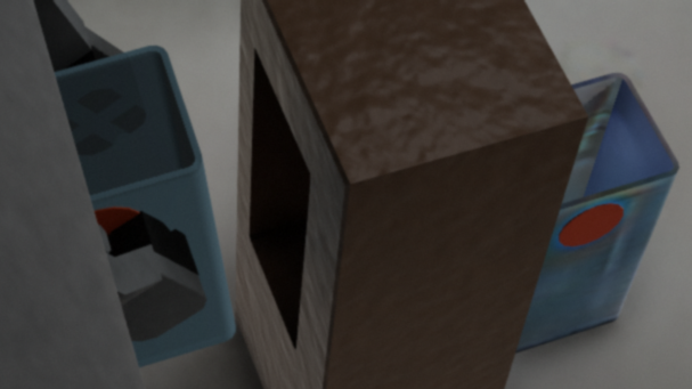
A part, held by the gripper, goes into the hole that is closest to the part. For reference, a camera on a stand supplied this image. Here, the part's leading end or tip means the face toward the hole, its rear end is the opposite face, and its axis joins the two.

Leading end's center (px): x=204, y=199
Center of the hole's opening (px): x=276, y=209
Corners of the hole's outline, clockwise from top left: x=254, y=46, x=310, y=175, x=296, y=353, x=249, y=237
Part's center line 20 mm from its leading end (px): x=107, y=227
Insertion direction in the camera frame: [0.94, -0.27, 0.23]
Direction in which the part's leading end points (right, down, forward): [0.95, -0.28, 0.12]
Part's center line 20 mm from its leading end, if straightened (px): x=108, y=226
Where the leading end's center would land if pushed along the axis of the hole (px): x=269, y=181
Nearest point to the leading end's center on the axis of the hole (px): x=211, y=227
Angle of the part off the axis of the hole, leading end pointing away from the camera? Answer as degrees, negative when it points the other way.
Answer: -6.5
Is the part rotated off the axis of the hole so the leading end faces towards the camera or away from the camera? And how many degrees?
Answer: Towards, 6.5°
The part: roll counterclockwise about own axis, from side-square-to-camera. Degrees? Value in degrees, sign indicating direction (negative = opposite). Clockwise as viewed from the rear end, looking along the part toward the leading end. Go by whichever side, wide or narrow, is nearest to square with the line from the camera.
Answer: 32.1
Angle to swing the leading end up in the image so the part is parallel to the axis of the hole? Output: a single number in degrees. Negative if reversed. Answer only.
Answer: -0.6
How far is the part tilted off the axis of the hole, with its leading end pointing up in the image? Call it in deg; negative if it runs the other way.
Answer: 0.6
